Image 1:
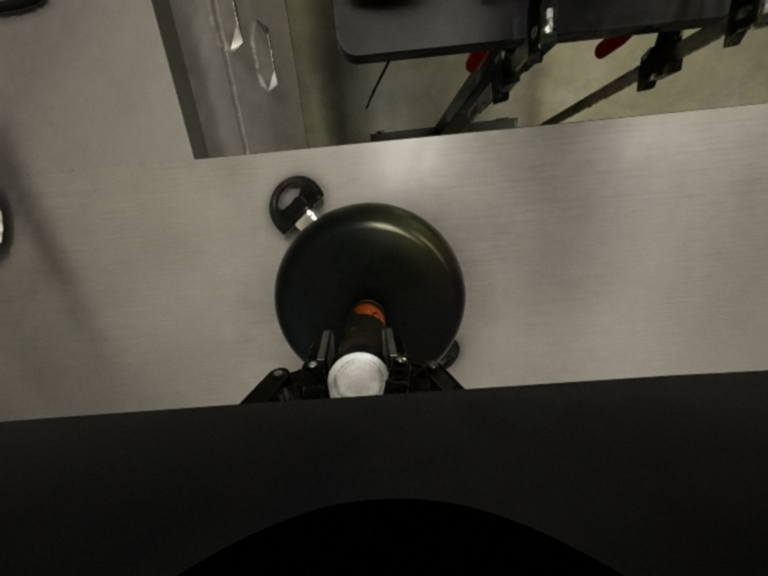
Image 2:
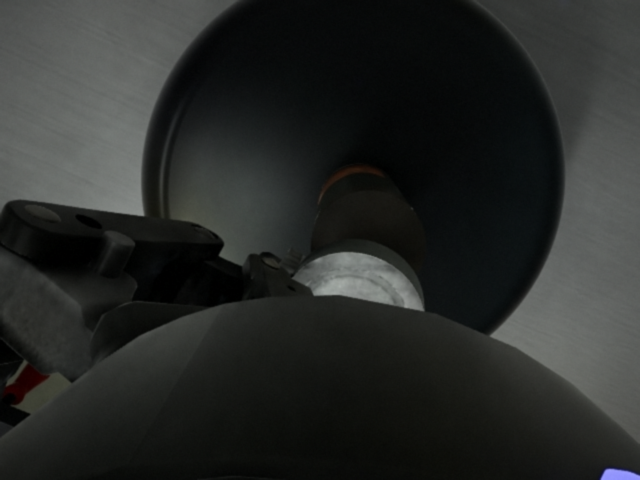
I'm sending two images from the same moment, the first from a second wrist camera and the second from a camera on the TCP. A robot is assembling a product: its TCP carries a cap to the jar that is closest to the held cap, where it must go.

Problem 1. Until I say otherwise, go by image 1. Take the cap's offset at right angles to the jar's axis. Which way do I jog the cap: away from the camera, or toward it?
away
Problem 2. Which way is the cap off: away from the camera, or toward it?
toward
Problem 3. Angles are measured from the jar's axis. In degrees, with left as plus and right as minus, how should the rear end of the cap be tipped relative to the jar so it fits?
+4°
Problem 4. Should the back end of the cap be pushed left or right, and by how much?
Left, 4°
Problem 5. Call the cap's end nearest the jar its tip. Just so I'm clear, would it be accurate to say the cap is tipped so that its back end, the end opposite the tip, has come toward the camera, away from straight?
Yes
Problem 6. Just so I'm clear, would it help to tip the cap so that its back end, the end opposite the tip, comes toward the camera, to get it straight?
No
